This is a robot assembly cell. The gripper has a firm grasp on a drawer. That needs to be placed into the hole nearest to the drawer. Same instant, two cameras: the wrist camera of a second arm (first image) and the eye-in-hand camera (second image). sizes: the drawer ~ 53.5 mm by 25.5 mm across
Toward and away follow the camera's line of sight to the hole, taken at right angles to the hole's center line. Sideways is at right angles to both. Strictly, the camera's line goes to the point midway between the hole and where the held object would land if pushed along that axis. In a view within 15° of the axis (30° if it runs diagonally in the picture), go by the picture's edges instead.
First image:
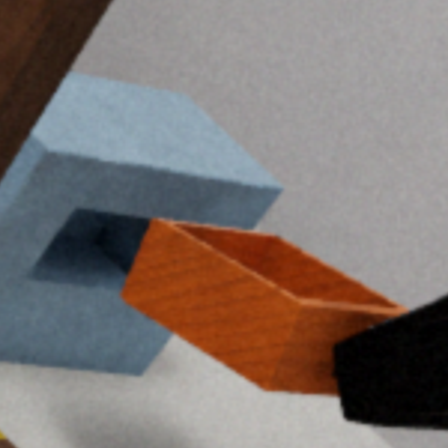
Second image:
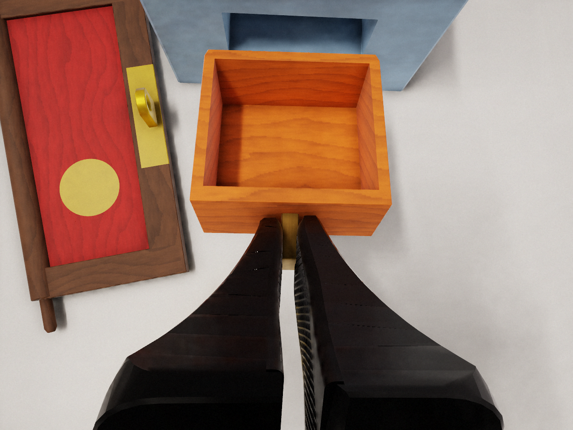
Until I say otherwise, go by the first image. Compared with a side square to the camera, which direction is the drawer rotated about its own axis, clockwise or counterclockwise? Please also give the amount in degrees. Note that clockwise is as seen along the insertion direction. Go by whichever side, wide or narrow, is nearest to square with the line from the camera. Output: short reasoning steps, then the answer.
Across its leading end, its midline runs from (177, 302) to (211, 224)
Square to the camera, that would run from (171, 300) to (217, 226)
So it's rolled about 15° counterclockwise
Answer: 15° counterclockwise

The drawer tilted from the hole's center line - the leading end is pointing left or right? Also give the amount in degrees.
13° left

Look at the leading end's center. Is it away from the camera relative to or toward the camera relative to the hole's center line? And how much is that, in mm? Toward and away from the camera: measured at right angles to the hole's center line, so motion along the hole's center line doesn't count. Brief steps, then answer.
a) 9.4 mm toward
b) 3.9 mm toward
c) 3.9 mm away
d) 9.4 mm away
The first image: leading end at (194, 263), hole at (111, 252)
The second image: leading end at (290, 77), hole at (297, 36)
Let g be the gap along the axis, d the offset away from the first image's camera, and s the offset to the right in the first image
s ≈ 14.7 mm
In the first image it looks 16.6 mm out along the axis: 0.87 g + 0.5 d - 0.01 s = 16.6
In the second image it looks -2.0 mm across the axis (right is positive): 0.9 d + 0.44 s = -2.0
Solving: g = 24.7 mm, d = -9.4 mm
Answer: a

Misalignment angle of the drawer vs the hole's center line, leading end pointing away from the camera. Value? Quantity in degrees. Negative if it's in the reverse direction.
6

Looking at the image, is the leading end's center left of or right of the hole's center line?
Right

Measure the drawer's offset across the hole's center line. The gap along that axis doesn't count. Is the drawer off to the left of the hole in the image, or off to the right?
It's off to the right.
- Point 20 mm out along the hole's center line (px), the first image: (156, 298)
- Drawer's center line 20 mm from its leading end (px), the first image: (251, 297)
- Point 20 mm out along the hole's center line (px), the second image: (296, 86)
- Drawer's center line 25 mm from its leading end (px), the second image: (290, 142)
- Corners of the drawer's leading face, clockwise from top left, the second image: (206, 47), (377, 53), (362, 102), (216, 98)
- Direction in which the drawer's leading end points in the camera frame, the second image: [0.01, -0.93, 0.37]
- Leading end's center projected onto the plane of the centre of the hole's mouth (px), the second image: (292, 9)
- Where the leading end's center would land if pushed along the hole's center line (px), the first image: (137, 206)

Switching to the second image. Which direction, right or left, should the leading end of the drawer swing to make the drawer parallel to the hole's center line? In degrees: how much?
1° right

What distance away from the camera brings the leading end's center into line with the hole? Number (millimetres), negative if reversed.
17.4
